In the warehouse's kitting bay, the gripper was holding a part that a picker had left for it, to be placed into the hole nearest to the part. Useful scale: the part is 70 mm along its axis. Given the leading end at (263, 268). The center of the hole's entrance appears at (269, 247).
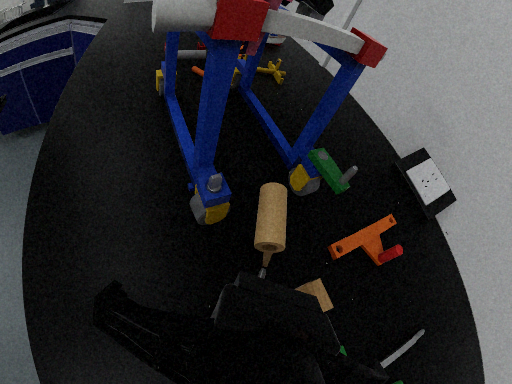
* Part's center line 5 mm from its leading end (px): (262, 274)
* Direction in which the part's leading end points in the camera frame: [0.30, -0.76, 0.57]
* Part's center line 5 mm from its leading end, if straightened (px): (263, 274)
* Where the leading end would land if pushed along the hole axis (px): (265, 249)
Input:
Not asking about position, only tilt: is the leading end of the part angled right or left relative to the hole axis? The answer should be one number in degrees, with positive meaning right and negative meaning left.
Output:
12
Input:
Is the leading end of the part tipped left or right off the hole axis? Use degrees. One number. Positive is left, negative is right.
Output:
-12
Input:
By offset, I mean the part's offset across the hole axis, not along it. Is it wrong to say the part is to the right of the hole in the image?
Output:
Yes
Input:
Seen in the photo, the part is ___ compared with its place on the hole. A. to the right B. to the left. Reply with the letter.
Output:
B
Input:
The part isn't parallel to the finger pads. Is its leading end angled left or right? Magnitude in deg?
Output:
Unclear from this view: probably between 9° left and 27° right. A closer look or another angle would help.
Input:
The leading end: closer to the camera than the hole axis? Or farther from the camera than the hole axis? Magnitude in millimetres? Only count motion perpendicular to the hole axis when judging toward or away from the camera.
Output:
Hard to tell from this view: somewhere between 2.0 mm closer and 9.0 mm farther. I'd look again from closer, or from another side.
